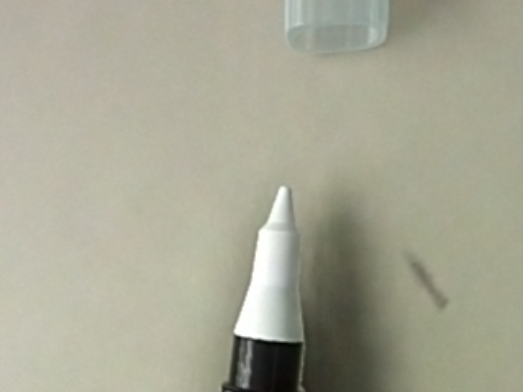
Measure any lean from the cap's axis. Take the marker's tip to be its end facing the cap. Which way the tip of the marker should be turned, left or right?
It should be turned to the left.
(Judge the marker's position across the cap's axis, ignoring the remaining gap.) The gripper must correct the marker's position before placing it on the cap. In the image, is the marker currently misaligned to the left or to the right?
To the left
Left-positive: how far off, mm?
5 mm
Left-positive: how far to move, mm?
-5 mm
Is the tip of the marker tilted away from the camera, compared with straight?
Yes
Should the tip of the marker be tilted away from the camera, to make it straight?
No
